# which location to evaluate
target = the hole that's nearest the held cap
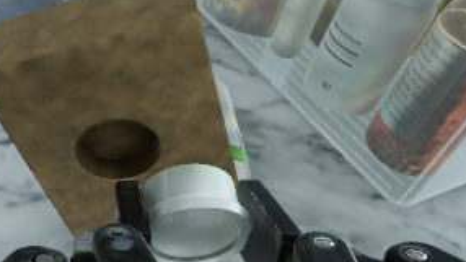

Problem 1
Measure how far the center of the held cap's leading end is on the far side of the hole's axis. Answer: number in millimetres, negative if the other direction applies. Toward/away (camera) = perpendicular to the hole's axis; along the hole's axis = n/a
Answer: -8
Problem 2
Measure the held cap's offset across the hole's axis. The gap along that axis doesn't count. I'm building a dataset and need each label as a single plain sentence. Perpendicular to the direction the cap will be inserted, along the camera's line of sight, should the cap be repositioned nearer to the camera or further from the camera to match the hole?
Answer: It should be repositioned further from the camera.
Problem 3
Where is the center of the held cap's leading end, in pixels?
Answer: (186, 192)
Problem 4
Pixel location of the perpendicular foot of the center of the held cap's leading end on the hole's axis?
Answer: (119, 212)
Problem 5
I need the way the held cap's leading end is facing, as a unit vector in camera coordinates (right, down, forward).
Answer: [-0.03, -0.77, 0.64]
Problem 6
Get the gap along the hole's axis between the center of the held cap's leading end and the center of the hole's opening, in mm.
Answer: 28
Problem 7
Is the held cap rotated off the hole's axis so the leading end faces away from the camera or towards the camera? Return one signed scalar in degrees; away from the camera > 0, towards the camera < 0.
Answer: -5
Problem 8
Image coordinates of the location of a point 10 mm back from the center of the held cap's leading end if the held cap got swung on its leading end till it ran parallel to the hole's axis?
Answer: (190, 218)
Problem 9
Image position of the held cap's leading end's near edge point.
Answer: (186, 163)
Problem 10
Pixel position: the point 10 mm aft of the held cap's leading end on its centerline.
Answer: (191, 219)
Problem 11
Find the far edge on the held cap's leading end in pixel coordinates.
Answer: (186, 217)
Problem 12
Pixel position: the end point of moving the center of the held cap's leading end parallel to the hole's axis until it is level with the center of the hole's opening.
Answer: (177, 129)
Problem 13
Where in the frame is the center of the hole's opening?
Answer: (117, 150)
